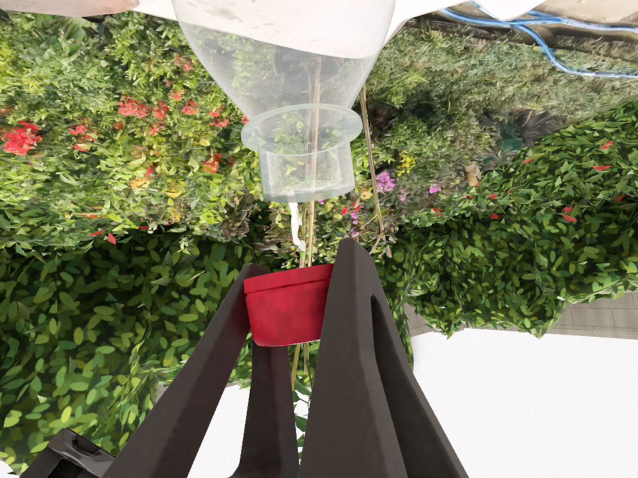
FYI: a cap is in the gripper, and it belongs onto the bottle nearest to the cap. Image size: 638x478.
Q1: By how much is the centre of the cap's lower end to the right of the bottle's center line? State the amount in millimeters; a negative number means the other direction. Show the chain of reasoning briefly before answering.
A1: Leading end at (299, 271), bottle at (309, 192)
Gap along the axis ≈ 20.7 mm
Pushed straight on, it lands at (291, 200)
Its miss has a component of 18.1 px left
Scale that way ≈ 3.57 px/mm
Offset = 18.1 / 3.57 = 5.1 mm
Answer: -5.1

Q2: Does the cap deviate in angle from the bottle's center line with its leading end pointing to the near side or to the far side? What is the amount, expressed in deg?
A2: 2° to the far side

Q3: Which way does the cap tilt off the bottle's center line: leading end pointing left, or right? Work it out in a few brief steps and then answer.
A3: Leading end at (299, 271)
10 mm back along its center line: (305, 306)
If it were straight, that would be at (303, 306)
The difference has a component of 1.7 px right
At about 3.54 px/mm, that's 1.7 / 3.54 = 0.5 mm
Its tail end leans asin(0.5 / 10) = 3° that way, so its leading end points left
Answer: left

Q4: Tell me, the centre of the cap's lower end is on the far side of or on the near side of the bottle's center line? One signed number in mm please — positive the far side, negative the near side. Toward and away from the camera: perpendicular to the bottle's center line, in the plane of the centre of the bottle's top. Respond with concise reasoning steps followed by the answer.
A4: Leading end at (299, 271), bottle at (309, 192)
Gap along the axis ≈ 20.7 mm
Pushed straight on, it lands at (291, 200)
Its miss has a component of 6.2 px to the far side
Scale that way ≈ 0.76 px/mm
Offset = 6.2 / 0.76 = 8.2 mm
Answer: +8.2

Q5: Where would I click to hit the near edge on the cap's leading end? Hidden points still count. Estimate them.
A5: (297, 268)

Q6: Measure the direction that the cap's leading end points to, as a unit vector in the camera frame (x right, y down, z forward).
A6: [-0.17, -0.98, 0.13]
